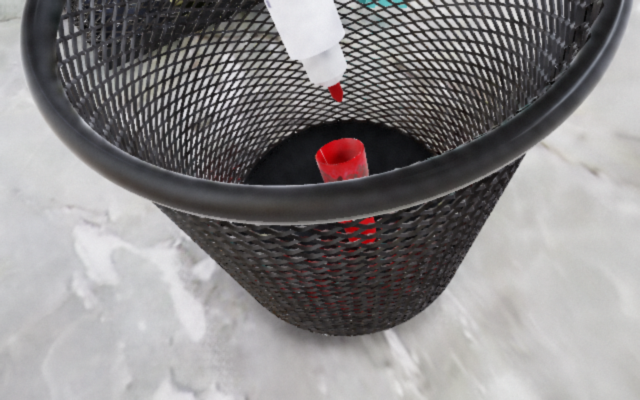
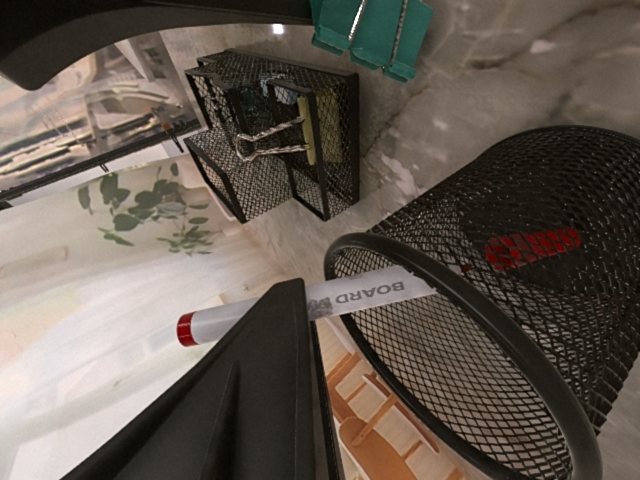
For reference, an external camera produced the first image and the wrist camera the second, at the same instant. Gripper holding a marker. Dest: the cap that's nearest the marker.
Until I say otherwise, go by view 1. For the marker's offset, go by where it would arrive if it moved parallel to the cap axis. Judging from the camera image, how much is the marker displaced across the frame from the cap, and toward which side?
3.6 mm toward the right
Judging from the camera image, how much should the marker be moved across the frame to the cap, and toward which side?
3.6 mm toward the left
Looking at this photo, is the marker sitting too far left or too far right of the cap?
It's sitting too far right.
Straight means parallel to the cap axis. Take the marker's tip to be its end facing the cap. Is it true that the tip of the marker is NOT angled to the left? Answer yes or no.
yes
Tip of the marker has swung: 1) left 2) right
2
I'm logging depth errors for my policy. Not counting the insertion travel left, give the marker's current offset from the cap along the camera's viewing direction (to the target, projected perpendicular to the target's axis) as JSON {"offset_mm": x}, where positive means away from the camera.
{"offset_mm": -3.8}
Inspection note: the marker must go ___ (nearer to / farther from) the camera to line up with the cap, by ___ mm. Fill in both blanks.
Farther from, 3.8 mm
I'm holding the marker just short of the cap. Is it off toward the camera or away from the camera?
It's off toward the camera.
